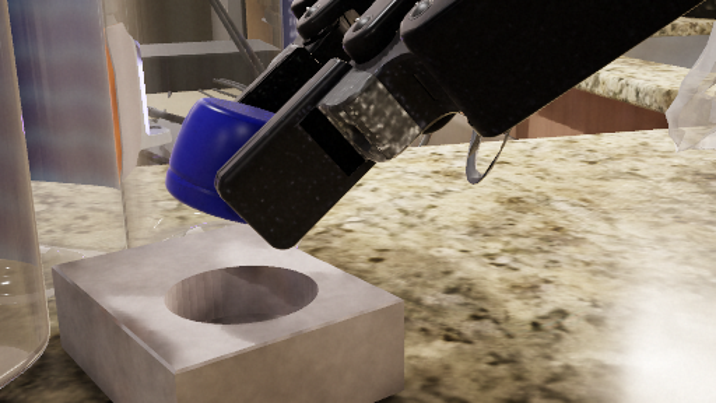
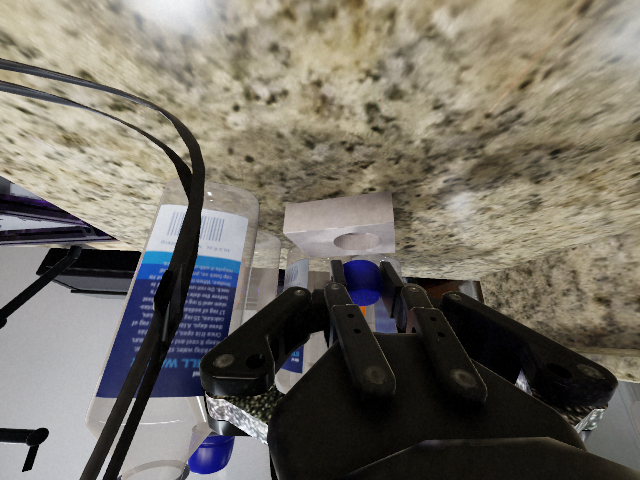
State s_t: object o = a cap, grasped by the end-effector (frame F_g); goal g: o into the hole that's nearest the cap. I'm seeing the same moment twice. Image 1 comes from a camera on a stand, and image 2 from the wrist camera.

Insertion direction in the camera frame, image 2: [0.04, -0.92, 0.38]
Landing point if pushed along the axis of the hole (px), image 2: x=357, y=243
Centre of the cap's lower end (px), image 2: x=358, y=270
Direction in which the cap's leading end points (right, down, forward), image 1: [-0.28, 0.94, 0.18]
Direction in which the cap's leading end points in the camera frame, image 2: [0.02, -0.76, 0.65]

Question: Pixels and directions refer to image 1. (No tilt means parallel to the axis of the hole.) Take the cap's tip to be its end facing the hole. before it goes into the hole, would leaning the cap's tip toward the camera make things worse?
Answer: yes

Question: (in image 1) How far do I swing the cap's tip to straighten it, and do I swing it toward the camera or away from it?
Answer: 3°, away from the camera
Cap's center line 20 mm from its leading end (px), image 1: x=251, y=122
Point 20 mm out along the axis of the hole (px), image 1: x=237, y=212
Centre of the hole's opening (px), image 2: x=357, y=242
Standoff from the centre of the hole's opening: 22 mm
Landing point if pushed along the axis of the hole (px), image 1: x=234, y=294
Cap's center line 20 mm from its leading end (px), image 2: x=360, y=295
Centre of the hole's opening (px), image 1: x=242, y=292
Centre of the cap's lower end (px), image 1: x=229, y=206

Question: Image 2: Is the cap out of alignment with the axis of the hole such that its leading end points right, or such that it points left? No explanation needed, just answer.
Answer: Left

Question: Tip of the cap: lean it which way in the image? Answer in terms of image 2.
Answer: Right
